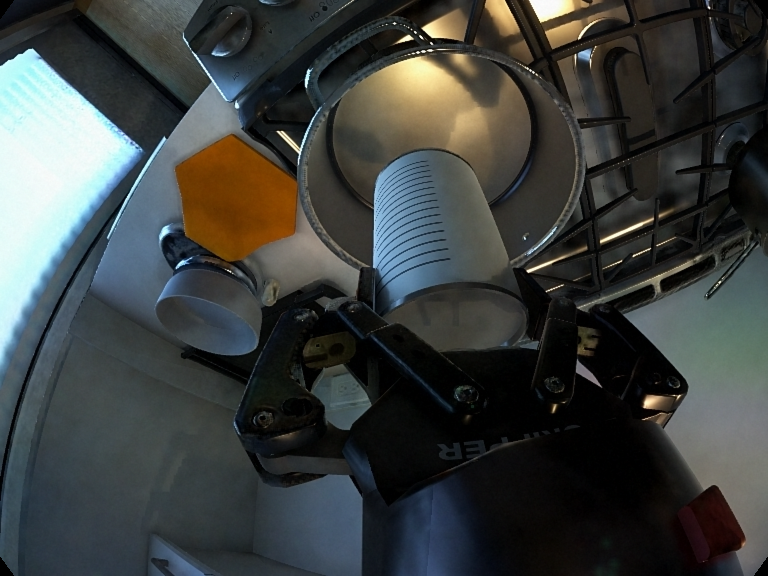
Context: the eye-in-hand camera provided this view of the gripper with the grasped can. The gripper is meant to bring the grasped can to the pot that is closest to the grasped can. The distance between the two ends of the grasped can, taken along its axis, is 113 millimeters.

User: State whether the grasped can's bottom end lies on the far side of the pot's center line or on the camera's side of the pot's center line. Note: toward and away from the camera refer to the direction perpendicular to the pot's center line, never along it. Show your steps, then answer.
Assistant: Leading end at (427, 194), pot at (448, 196)
Gap along the axis ≈ 8.8 mm
Pushed straight in, it lands at (425, 187)
Its miss has a component of 13.0 px towards the camera
Scale that way ≈ 1.11 px/mm
Offset = 13.0 / 1.11 = 11.7 mm
So: camera's side
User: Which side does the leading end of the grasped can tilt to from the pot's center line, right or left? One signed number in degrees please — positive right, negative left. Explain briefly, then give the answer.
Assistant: Leading end at (427, 194)
50 mm back along its center line: (436, 243)
If it were straight, that would be at (434, 244)
The difference has a component of 1.8 px right
At about 1.71 px/mm, that's 1.8 / 1.71 = 1.1 mm
Its back end leans asin(1.1 / 50) = 1° that way, so its leading end points left
So: -1
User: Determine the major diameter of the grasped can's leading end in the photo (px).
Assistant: 106 px
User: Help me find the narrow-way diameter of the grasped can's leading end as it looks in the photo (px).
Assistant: 86 px
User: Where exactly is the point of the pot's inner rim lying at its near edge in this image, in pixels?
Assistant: (417, 55)
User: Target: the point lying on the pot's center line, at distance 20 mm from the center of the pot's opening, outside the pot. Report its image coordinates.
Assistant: (452, 213)
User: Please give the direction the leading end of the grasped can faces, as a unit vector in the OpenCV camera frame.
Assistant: [-0.01, -0.78, 0.63]
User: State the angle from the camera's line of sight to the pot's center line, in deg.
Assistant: 37°
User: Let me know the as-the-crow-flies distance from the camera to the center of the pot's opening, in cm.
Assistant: 24.2 cm
